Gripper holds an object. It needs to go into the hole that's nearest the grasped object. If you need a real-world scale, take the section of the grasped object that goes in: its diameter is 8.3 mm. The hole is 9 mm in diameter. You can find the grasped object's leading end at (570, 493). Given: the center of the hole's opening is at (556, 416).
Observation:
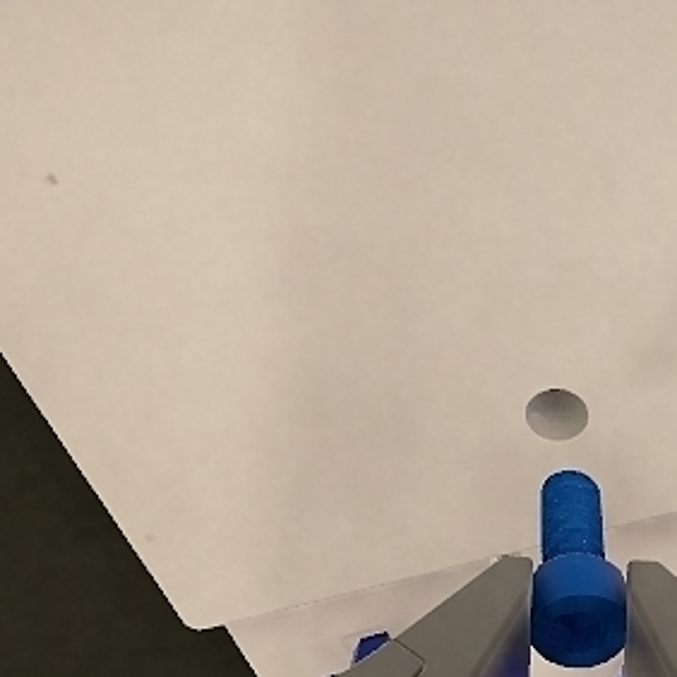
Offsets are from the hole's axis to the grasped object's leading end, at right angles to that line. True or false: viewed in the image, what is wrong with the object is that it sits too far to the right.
True

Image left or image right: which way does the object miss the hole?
Image right

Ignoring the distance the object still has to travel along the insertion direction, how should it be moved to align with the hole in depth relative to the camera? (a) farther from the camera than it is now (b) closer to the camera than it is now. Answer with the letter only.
a

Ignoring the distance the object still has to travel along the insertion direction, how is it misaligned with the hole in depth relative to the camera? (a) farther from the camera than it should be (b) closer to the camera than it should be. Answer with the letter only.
b

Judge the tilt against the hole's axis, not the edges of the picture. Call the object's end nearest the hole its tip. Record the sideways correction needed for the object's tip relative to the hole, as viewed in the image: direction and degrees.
Right, 4°

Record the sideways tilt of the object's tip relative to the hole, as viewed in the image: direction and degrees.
Left, 4°

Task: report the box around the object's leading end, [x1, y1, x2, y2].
[540, 469, 600, 516]

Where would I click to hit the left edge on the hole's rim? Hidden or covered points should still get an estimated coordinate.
(526, 413)

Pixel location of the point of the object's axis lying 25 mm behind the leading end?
(577, 615)

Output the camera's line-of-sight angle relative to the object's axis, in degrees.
37°

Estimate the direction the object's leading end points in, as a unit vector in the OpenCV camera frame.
[-0.03, -0.61, 0.79]

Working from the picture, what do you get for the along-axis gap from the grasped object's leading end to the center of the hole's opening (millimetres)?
21.2 mm

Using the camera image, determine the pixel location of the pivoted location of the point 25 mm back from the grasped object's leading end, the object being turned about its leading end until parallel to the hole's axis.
(562, 614)

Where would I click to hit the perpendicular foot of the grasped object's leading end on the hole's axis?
(549, 502)

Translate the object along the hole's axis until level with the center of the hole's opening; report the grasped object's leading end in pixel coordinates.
(576, 407)
